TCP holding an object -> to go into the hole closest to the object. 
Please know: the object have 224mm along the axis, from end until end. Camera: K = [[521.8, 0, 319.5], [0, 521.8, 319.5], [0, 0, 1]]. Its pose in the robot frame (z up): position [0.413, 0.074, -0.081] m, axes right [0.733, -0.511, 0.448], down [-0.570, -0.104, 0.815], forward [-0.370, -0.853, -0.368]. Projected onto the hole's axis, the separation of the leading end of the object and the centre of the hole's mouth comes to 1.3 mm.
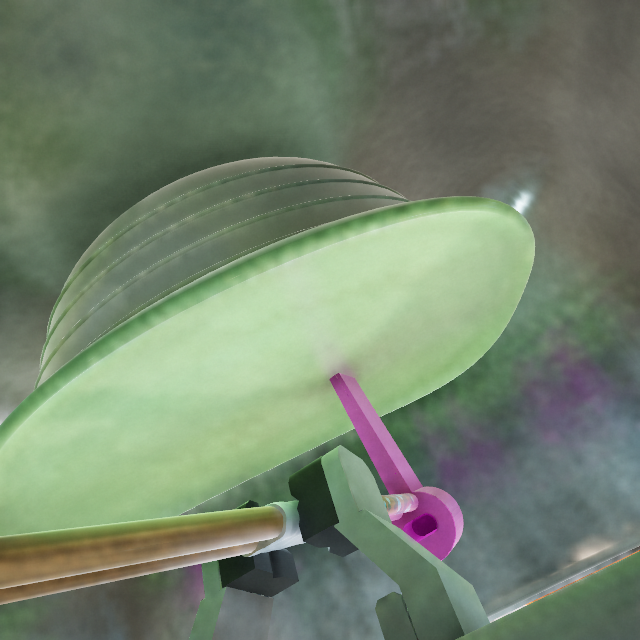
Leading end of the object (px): x=403, y=506
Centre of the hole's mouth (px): x=420, y=528
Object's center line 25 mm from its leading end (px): x=385, y=509
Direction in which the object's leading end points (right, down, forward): [0.40, 0.27, 0.87]
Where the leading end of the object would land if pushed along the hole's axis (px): x=404, y=506

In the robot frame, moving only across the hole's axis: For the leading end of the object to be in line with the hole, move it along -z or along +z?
+z

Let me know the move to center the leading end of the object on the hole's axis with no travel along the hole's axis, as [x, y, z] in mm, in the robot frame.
[1.5, -0.3, 10.2]

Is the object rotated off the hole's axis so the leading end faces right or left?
Right

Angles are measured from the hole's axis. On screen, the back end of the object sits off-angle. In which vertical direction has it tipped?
Up

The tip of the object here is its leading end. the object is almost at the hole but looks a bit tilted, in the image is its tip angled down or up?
its tip is angled down.

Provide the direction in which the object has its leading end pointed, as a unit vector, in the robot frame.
[-0.18, -0.98, 0.08]

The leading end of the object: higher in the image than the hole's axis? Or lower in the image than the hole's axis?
Higher
